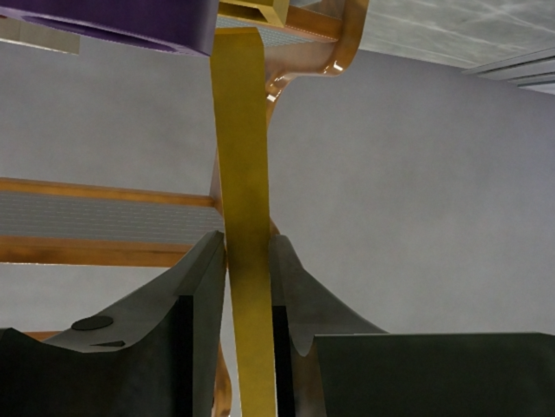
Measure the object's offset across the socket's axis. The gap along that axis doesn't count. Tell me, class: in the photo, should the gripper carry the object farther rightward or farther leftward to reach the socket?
It should carry it farther leftward.
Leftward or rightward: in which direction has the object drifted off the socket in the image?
Rightward
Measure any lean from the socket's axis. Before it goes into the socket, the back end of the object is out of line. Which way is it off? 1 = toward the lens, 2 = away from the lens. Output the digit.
2
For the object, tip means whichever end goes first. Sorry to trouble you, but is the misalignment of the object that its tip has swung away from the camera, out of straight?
No
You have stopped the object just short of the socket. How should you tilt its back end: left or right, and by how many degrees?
Left, 13°
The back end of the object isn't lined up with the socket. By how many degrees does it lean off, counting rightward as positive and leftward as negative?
+13°
